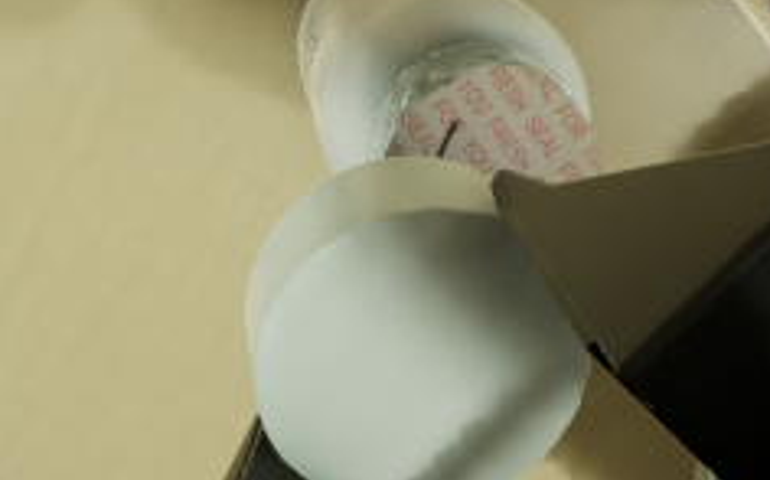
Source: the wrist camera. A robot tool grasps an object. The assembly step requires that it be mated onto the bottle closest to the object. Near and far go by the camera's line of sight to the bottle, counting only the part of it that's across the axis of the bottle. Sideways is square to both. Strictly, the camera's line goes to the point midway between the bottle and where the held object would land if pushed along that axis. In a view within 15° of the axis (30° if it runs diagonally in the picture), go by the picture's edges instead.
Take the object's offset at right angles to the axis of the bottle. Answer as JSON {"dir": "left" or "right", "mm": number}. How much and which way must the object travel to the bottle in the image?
{"dir": "right", "mm": 21}
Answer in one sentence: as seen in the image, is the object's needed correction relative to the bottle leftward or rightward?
Its needed correction is rightward.
